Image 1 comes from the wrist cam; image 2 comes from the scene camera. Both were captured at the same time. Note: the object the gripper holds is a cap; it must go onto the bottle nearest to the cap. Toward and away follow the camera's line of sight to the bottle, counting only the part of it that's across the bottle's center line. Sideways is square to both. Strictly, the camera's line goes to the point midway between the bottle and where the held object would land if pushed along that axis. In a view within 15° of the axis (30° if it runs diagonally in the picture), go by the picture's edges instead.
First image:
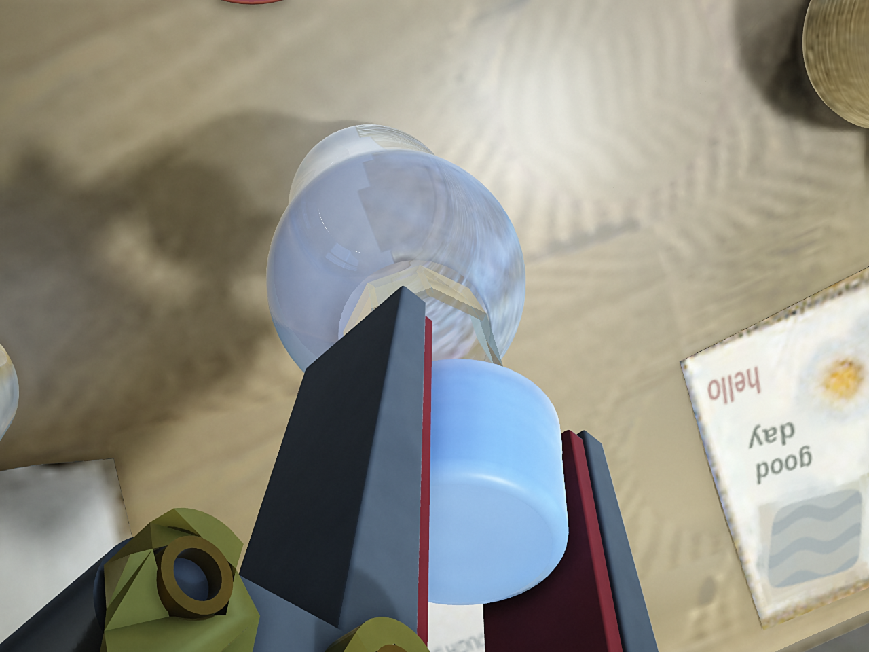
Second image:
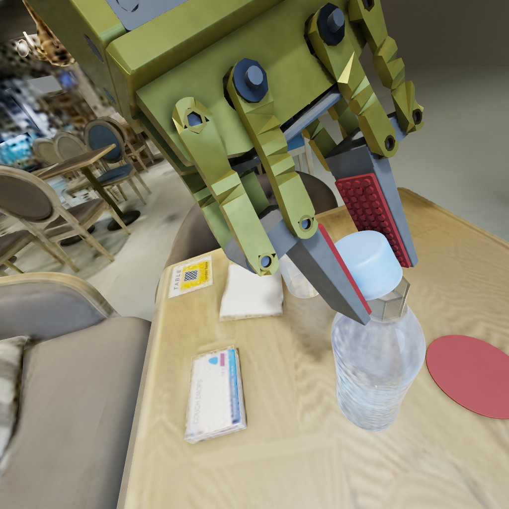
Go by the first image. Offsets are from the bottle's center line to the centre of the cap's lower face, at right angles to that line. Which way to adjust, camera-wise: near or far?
Near.
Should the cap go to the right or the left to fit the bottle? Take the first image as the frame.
It should go to the left.
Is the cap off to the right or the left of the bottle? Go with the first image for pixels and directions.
It's off to the right.
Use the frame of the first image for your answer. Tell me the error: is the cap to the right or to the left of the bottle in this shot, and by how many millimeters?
To the right, 2 millimeters
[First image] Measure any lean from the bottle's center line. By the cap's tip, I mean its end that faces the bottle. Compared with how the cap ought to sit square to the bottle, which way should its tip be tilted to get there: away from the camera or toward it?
Away from the camera
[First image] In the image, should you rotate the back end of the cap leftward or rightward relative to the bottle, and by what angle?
Rightward, 15.1°
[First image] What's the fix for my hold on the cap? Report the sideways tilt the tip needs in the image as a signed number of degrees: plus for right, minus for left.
-15.1°
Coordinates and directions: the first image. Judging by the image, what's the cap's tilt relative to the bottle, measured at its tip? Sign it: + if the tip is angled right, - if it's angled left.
15.1°
